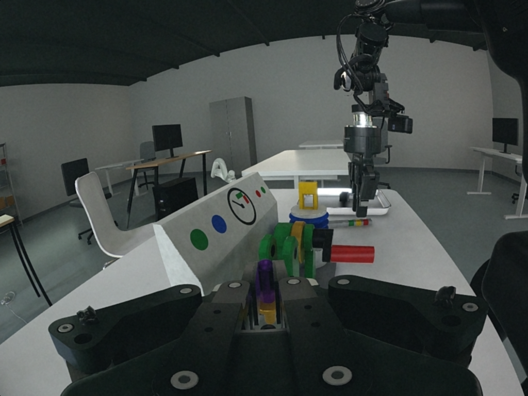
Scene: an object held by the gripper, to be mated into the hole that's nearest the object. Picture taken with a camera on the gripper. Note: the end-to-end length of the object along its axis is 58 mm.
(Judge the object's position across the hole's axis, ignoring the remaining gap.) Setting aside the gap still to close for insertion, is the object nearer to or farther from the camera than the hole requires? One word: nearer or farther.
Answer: nearer
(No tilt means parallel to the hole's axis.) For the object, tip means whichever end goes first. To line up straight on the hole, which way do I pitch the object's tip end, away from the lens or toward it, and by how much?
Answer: Toward the lens, 6°
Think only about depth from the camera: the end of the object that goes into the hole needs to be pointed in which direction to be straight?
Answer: Toward the camera
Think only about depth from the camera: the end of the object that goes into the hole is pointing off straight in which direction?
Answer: Away from the camera
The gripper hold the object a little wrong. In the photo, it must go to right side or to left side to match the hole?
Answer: Left side
